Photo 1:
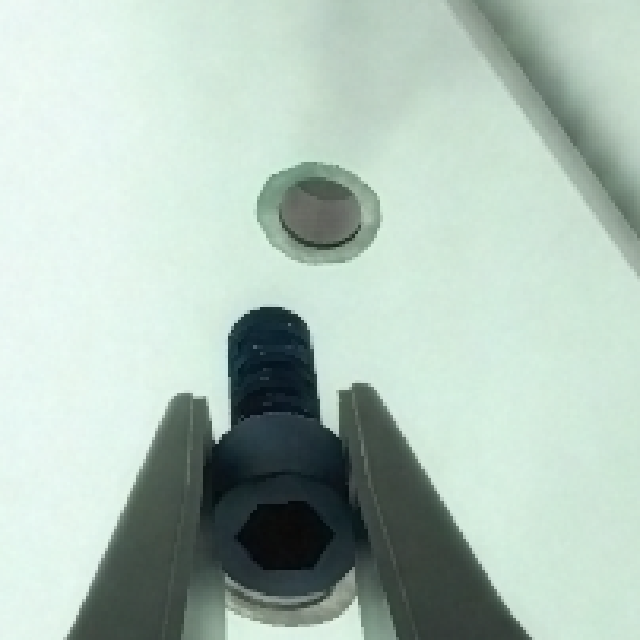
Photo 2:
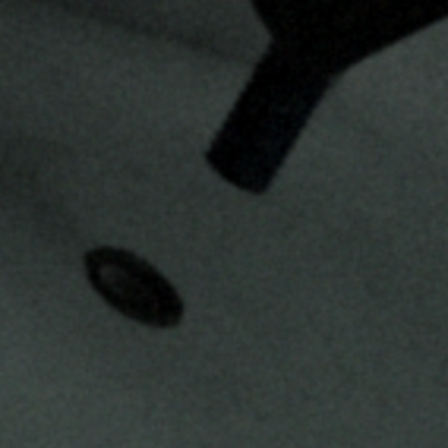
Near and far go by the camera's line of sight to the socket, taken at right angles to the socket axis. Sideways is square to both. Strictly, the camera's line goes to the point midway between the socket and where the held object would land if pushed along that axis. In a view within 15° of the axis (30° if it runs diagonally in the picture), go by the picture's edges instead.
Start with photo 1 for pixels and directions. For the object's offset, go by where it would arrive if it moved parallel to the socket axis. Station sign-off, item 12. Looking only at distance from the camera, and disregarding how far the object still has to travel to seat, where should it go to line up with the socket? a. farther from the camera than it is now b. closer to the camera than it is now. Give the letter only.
b
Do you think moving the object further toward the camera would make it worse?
No
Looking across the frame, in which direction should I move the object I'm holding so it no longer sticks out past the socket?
To the right.
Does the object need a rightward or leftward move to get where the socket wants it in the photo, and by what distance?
Rightward, 2.5 mm
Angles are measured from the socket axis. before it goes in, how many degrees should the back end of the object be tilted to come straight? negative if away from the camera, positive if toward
-5°
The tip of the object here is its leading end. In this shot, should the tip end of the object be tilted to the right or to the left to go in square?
It should be tilted to the right.
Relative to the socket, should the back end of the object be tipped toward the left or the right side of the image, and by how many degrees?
Toward the left side, 9 degrees
